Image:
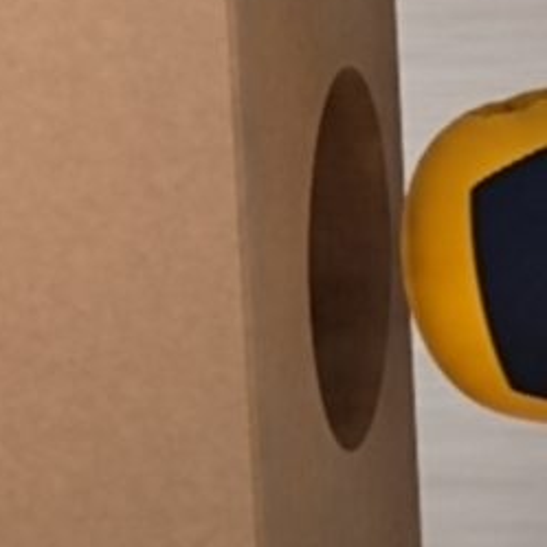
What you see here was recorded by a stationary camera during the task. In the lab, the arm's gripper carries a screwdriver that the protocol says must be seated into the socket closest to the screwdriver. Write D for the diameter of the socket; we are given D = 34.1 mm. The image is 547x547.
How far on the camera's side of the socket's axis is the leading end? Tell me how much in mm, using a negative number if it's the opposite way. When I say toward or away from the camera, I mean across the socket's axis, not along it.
2.3
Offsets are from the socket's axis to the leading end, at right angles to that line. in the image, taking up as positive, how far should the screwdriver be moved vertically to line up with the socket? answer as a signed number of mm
+1.2 mm
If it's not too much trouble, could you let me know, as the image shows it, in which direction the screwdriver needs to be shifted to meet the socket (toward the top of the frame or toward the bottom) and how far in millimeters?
Toward the top of the frame, 1.2 mm
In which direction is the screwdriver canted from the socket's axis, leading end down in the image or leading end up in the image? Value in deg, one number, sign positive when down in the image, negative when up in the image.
7.3
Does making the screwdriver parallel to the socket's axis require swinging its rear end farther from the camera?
yes
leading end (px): [420, 273]
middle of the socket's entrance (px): [351, 258]
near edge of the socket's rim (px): [306, 258]
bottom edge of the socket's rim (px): [350, 452]
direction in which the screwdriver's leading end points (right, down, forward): [-0.87, 0.14, 0.48]
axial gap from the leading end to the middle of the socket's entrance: 6.7 mm
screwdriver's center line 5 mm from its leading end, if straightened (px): [477, 273]
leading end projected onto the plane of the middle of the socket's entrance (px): [345, 272]
